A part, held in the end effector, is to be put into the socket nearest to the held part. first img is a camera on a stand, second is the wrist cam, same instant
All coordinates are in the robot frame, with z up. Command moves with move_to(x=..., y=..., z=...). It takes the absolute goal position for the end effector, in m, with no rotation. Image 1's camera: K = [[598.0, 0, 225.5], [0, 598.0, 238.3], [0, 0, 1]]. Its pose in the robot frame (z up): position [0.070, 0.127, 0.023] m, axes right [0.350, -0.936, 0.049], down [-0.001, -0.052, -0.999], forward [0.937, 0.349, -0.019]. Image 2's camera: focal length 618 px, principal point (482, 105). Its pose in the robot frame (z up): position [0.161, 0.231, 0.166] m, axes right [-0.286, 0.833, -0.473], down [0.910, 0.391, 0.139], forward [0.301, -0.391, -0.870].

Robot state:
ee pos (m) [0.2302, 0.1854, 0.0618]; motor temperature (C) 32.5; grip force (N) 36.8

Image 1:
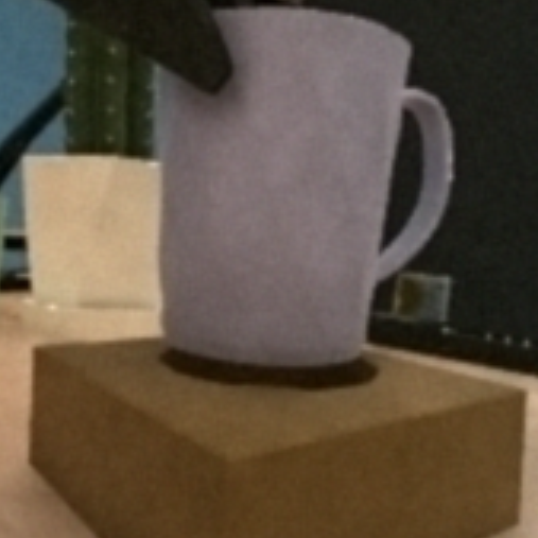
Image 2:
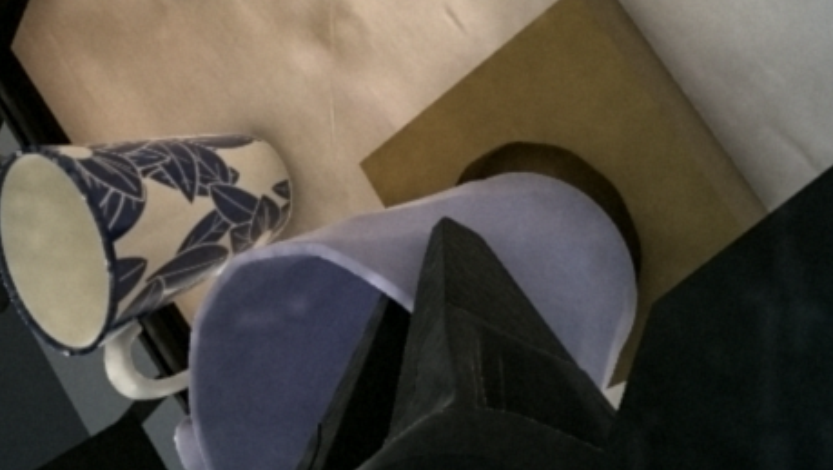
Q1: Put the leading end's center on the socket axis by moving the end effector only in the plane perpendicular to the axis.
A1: move_to(x=0.2243, y=0.1806, z=0.0618)
